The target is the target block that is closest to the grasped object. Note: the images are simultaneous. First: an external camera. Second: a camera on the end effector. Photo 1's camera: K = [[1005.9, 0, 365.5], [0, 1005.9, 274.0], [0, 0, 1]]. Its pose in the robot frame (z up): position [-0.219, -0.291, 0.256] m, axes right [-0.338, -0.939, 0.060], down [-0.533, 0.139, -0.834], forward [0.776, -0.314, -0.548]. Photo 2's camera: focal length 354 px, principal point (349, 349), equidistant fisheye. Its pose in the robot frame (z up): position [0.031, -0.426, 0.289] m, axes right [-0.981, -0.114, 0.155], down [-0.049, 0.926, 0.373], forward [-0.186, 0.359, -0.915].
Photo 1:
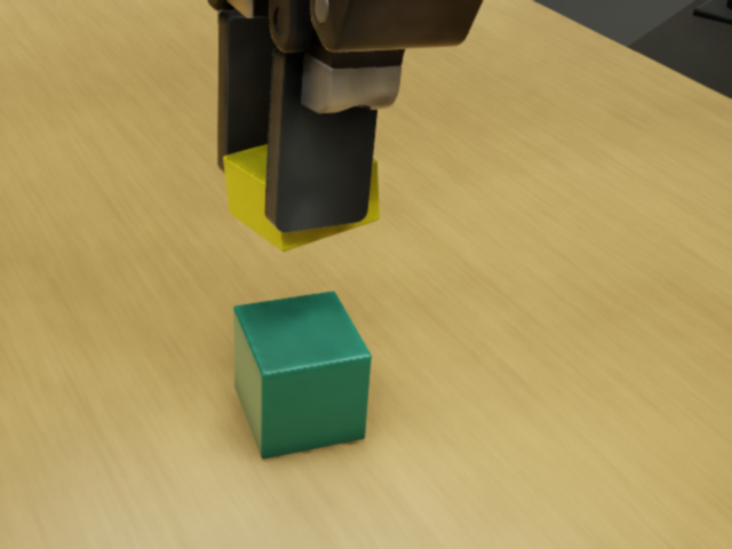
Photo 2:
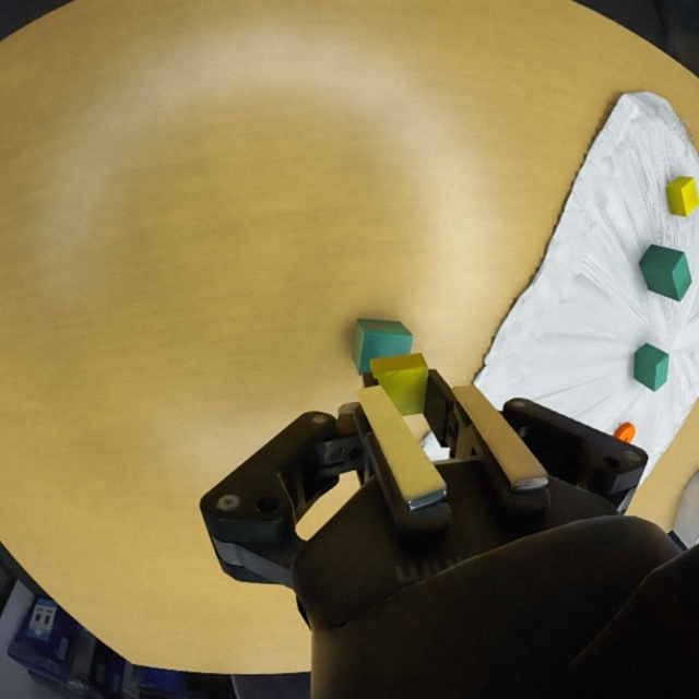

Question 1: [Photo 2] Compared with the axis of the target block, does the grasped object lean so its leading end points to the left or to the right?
right

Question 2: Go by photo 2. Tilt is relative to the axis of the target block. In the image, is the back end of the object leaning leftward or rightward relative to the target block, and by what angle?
Leftward, 7°

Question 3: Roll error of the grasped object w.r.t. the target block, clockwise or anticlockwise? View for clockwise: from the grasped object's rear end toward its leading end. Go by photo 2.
anticlockwise

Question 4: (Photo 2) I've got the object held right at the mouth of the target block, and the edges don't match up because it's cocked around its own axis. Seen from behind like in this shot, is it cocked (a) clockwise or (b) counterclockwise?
b

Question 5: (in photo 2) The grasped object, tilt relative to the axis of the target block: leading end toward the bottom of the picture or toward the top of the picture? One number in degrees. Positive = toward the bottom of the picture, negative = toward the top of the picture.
-3

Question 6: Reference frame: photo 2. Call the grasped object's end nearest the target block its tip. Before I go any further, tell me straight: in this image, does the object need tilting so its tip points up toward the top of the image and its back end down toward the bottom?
No

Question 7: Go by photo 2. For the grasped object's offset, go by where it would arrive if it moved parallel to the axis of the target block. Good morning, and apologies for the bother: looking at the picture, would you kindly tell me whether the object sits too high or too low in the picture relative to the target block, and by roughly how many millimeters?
Too high, by 0.9 mm

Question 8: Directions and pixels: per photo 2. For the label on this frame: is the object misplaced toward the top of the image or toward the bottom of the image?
Top

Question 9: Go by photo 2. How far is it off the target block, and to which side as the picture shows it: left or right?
2.1 mm to the left

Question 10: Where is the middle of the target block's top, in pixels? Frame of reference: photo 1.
(300, 329)

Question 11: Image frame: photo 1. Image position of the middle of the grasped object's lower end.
(304, 217)

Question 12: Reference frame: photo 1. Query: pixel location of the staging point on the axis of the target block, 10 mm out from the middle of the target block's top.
(301, 296)

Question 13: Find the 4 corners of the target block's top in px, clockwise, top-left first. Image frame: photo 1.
(232, 304), (335, 289), (373, 355), (261, 375)

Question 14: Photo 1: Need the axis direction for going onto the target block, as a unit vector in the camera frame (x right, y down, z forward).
[-0.06, 0.83, 0.55]

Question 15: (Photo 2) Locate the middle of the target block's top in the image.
(386, 355)

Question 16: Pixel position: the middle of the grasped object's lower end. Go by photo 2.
(397, 378)

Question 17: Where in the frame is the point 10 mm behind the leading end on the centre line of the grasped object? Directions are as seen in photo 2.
(400, 388)

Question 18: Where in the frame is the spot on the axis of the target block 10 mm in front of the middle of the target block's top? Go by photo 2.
(390, 362)

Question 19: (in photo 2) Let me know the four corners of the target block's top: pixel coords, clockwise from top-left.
(364, 331), (414, 334), (405, 377), (358, 376)

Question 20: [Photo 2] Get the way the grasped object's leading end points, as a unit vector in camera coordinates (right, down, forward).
[-0.04, -0.43, 0.90]

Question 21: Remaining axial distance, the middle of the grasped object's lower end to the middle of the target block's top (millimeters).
30.8 mm

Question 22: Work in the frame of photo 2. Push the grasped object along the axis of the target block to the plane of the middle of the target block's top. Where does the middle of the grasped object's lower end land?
(382, 354)

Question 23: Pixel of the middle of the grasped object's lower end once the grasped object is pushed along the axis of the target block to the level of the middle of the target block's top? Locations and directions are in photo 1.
(300, 324)

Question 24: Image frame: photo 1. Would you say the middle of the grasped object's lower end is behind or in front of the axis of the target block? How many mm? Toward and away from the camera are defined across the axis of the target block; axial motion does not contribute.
behind, 2.2 mm
